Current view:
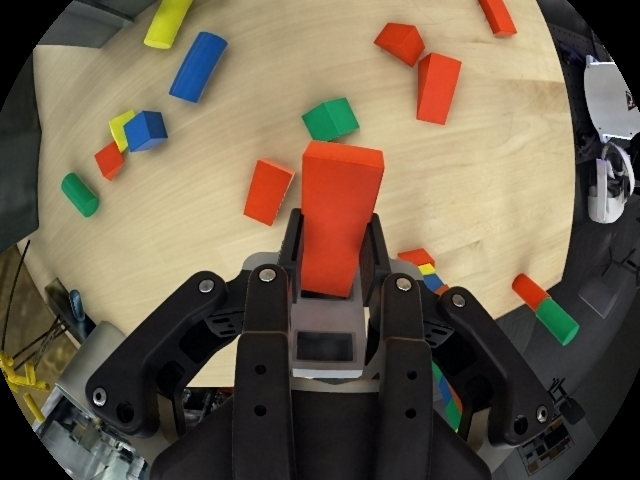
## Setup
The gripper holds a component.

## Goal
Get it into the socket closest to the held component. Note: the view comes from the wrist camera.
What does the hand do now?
Turn the component 8 degrees counterclockwise, as seen from its back end. Then guide it straight in.
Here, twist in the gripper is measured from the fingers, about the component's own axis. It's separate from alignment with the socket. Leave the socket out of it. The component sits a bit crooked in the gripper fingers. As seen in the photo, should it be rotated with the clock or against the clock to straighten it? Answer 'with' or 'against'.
against
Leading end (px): (326, 284)
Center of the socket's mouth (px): (325, 287)
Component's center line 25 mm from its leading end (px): (329, 259)
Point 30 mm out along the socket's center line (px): (331, 259)
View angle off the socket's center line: 31 degrees
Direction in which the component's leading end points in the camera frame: [-0.06, 0.68, 0.73]
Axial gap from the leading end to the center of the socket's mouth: 3.4 mm
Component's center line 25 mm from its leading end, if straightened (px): (330, 260)
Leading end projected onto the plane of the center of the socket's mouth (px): (325, 287)
